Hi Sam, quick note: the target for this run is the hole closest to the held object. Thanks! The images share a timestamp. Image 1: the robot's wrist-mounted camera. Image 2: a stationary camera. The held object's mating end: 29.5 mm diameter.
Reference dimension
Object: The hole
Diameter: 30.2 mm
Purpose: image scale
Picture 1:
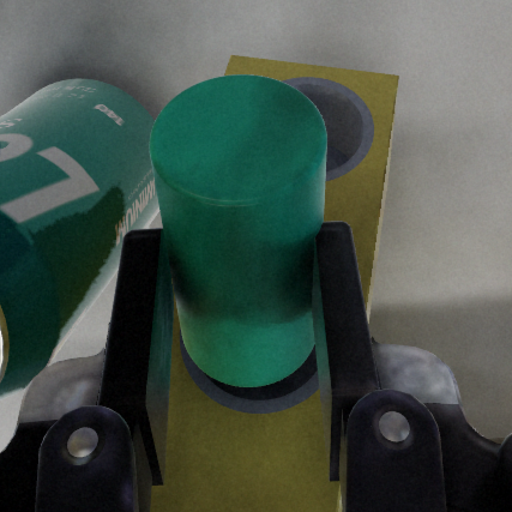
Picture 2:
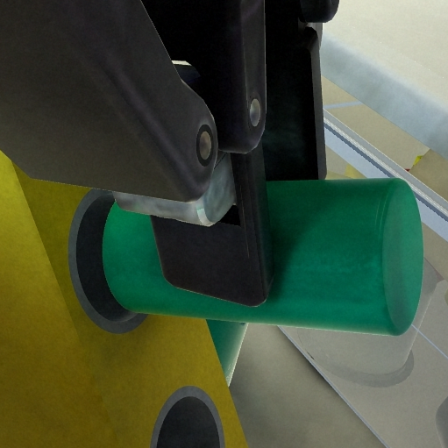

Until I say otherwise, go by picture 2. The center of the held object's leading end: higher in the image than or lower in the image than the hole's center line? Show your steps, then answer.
Leading end at (137, 248), hole at (117, 257)
Gap along the axis ≈ 5.0 mm
Pushed straight in, it lands at (120, 250)
Its miss has a component of 6.7 px toward the top of the picture
Scale that way ≈ 4.24 px/mm
Offset = 6.7 / 4.24 = 1.6 mm
So: Higher
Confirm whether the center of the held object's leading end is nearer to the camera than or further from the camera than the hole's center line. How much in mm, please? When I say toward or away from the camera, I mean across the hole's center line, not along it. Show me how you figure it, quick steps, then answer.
Picture 2: leading end at (137, 248), hole at (117, 257)
Picture 1: leading end at (250, 322), hole at (260, 329)
Let g be the gap along the axis, d the offset away from picture 2's camera, and s the offset downward in picture 2
s ≈ -1.6 mm
In picture 2 it looks 4.7 mm out along the axis: 0.79 g + 0.61 d = 4.7
In picture 1 it looks -1.9 mm across the axis (right is positive): -0.73 d + 0.69 s = -1.9
Solving: g = 5.1 mm, d = 1.1 mm
So: Further, 1.1 mm
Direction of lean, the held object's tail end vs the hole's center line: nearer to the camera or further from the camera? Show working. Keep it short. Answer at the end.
Leading end at (137, 248)
50 mm back along its center line: (352, 254)
If it were straight, that would be at (347, 229)
The difference has a component of 3.5 px further from the camera
At about 1.95 px/mm, that's 3.5 / 1.95 = 1.8 mm
Its tail end leans asin(1.8 / 50) = 2° that way, so its leading end points nearer to the camera
So: Further
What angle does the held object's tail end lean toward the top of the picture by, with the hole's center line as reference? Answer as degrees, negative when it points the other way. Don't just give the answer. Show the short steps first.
Leading end at (137, 248)
50 mm back along its center line: (352, 254)
If it were straight, that would be at (347, 229)
The difference has a component of 25.0 px toward the bottom of the picture
At about 5.2 px/mm, that's 25.0 / 5.2 = 4.8 mm
Its tail end leans asin(4.8 / 50) = 6° that way, so its leading end points toward the top of the picture
So: -6
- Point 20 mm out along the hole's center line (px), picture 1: (254, 287)
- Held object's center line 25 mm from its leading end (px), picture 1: (245, 254)
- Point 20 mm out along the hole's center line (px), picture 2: (190, 251)
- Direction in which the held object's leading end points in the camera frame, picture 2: [-0.80, 0.01, 0.61]
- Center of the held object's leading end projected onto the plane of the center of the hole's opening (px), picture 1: (251, 332)
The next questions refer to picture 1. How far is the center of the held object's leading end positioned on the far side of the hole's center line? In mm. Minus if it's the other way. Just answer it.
-0.3
